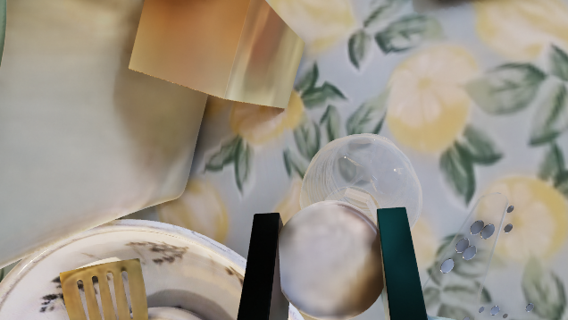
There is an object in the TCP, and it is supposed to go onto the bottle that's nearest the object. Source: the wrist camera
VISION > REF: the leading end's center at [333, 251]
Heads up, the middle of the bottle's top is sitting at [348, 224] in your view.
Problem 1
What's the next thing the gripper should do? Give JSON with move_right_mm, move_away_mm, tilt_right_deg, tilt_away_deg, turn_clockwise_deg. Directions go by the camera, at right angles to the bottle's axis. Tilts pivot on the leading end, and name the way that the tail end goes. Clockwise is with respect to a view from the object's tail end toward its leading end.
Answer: {"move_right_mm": 1.7, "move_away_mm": -0.1, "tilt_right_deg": -1, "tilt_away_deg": 9, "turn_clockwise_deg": 0}
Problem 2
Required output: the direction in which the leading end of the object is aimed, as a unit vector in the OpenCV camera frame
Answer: [0.09, 0.12, 0.99]
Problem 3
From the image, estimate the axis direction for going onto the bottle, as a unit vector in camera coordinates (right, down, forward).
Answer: [0.16, -0.02, 0.99]
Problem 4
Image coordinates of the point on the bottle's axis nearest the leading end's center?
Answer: [338, 253]
